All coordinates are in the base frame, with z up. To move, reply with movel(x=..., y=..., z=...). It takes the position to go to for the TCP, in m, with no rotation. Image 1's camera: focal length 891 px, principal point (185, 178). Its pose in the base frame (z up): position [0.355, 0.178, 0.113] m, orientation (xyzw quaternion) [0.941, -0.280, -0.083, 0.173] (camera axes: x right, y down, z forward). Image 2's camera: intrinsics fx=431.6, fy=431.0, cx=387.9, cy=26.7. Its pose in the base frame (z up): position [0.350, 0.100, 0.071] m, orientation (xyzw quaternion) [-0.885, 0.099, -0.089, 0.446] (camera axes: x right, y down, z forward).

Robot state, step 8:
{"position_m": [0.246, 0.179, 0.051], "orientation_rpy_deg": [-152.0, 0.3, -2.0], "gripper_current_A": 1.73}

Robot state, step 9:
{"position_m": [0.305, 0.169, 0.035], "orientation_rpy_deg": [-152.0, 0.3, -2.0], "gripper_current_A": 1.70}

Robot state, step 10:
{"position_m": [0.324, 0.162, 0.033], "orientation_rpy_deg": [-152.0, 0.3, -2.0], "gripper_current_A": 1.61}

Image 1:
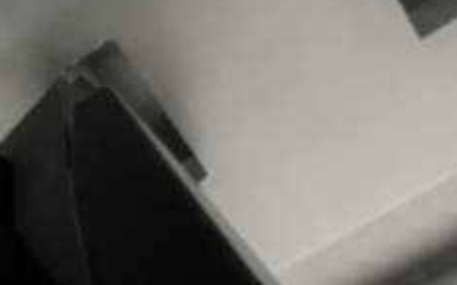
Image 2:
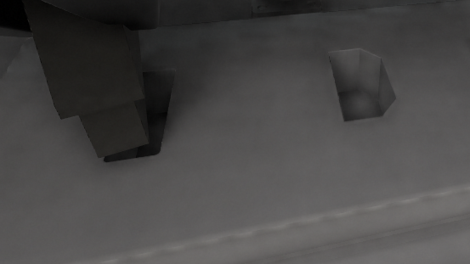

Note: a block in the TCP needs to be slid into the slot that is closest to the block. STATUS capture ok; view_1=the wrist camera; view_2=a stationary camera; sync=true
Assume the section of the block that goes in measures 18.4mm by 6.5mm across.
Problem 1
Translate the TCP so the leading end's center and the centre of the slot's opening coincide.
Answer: movel(x=0.326, y=0.163, z=0.031)
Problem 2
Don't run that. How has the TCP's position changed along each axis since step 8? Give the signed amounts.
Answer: [0.078, -0.017, -0.018]
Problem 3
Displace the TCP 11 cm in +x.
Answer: movel(x=0.434, y=0.162, z=0.033)
